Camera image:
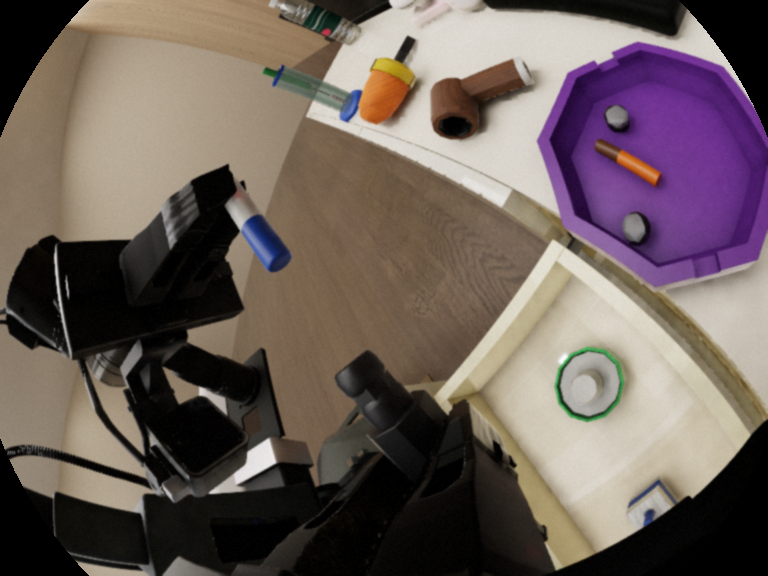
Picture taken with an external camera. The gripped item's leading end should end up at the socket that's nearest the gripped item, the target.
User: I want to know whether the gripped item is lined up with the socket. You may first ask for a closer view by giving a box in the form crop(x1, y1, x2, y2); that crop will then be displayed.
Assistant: crop(170, 150, 460, 440)
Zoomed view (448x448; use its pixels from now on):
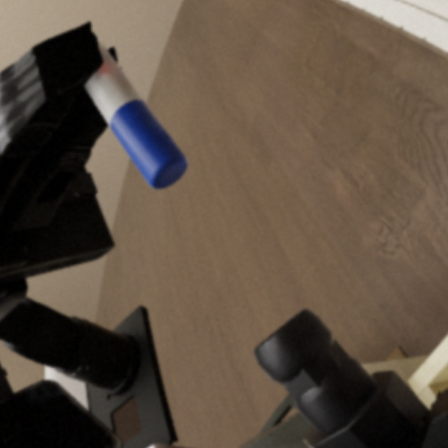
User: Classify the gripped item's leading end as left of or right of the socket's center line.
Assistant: right
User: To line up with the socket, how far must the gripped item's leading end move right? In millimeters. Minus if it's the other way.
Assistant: -2
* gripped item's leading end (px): (171, 175)
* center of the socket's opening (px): (279, 329)
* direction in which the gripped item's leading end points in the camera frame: [0.65, 0.75, -0.14]
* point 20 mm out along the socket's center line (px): (211, 244)
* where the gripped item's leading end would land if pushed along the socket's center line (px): (287, 323)
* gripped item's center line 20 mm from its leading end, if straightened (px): (121, 105)
